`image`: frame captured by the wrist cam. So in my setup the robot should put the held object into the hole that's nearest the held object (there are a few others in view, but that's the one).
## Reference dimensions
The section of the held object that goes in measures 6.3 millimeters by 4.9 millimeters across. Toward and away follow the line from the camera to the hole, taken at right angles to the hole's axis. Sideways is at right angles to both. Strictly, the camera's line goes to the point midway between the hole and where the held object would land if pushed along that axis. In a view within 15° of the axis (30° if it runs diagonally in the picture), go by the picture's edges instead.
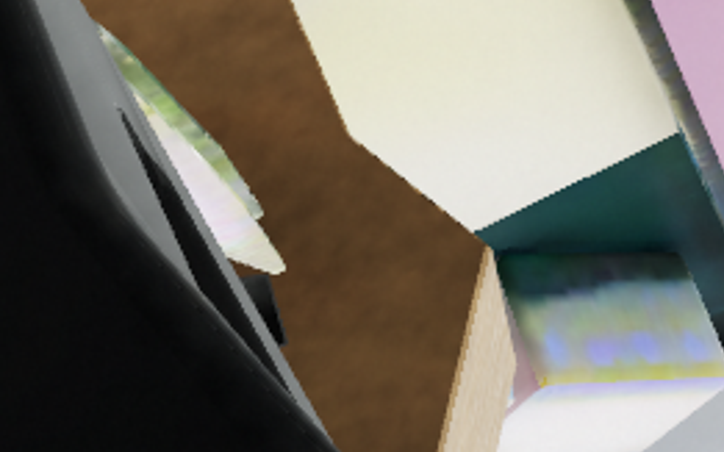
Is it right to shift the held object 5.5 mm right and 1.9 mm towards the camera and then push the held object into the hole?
Not yet. That move goes the wrong way. Tilt the held object's rear end 7.3 degrees right and 14.3 degrees away from the camera, pivoting on its leading end. Roll it 3.9 degrees clockwise, as seen from its rear end. Shift the held object 5.5 mm left and 1.9 mm towards the camera. Then slide it straight in.

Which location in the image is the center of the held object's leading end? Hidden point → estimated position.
(267, 240)

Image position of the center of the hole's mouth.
(242, 319)

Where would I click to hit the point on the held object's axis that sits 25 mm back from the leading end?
(208, 200)

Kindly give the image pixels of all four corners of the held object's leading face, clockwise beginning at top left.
(247, 212), (262, 206), (287, 269), (272, 275)

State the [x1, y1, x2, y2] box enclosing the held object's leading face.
[247, 206, 287, 275]

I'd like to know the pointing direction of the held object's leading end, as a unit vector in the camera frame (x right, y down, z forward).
[0.30, 0.23, 0.93]

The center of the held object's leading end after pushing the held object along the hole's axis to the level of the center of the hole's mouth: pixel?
(284, 278)
